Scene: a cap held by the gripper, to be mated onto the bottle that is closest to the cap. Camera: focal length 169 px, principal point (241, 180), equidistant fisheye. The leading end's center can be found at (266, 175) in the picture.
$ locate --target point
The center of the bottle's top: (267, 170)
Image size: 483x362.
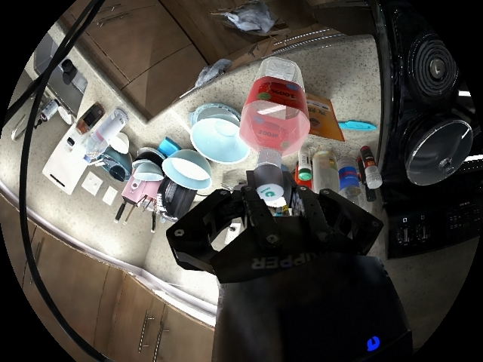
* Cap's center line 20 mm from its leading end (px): (268, 190)
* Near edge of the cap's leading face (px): (267, 163)
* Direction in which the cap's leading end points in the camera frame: [0.00, -0.75, 0.66]
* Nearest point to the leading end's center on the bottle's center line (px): (266, 175)
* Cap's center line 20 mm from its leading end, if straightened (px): (264, 192)

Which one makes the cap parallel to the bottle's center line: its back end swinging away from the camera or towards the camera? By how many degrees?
Away, 8 deg

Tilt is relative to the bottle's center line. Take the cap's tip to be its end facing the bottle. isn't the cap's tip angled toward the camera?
no

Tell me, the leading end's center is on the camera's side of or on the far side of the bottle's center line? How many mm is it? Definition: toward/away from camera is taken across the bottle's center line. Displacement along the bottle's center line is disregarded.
Camera's side, 0.1 mm
